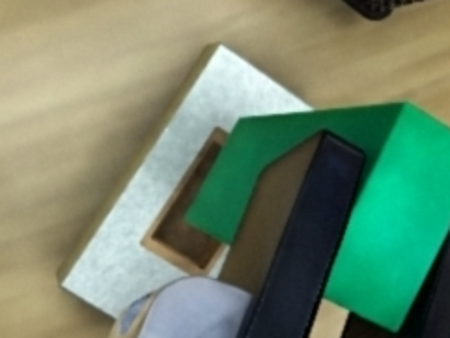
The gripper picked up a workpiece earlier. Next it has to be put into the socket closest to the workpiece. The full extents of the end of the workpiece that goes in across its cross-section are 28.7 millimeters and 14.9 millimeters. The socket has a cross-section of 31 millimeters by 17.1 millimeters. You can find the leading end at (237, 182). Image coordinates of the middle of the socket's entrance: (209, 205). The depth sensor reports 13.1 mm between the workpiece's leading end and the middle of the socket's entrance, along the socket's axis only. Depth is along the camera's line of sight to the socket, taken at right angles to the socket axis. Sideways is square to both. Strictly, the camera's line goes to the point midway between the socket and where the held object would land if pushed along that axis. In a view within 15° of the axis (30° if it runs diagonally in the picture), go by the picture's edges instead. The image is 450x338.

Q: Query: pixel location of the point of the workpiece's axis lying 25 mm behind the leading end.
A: (267, 188)

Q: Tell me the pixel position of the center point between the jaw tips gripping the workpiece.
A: (375, 198)

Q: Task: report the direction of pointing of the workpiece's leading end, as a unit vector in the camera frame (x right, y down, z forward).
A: [-0.19, 0.12, 0.98]

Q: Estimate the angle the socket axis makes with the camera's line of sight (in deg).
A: 16

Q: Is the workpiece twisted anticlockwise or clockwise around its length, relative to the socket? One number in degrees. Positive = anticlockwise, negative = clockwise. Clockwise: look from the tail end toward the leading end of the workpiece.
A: +4

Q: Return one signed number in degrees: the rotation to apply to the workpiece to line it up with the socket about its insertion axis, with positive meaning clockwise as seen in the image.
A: 4

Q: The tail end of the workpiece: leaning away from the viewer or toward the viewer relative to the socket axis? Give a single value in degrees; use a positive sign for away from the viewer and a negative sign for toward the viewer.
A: -3

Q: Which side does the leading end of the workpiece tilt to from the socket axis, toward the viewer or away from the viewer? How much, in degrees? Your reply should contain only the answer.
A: 3° away

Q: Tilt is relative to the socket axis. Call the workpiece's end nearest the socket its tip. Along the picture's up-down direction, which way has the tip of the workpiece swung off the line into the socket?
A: Downward

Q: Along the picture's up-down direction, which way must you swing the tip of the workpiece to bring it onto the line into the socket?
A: Upward
